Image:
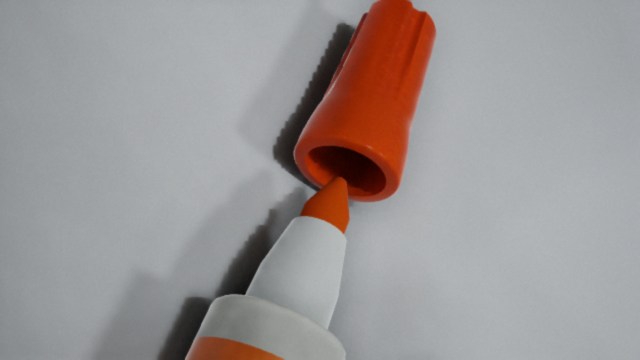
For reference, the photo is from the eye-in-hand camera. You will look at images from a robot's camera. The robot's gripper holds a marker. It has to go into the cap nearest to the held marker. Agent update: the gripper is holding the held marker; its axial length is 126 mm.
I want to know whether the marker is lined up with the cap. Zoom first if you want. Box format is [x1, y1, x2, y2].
[180, 80, 460, 360]
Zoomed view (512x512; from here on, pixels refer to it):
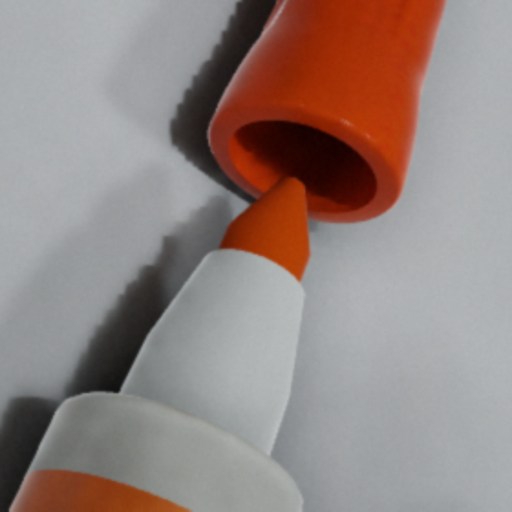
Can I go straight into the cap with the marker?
Yes. It's lined up and straight, so push it straight in.
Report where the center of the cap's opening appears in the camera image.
(302, 168)
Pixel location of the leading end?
(295, 177)
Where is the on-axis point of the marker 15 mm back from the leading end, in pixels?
(219, 362)
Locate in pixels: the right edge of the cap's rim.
(374, 195)
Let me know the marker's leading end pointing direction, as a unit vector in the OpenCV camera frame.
[0.34, -0.80, 0.50]
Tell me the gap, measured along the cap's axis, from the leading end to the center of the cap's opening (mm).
2
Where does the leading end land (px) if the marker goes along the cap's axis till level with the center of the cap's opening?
(303, 156)
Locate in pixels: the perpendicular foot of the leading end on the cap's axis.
(294, 189)
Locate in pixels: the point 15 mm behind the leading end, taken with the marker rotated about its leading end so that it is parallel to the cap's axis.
(225, 364)
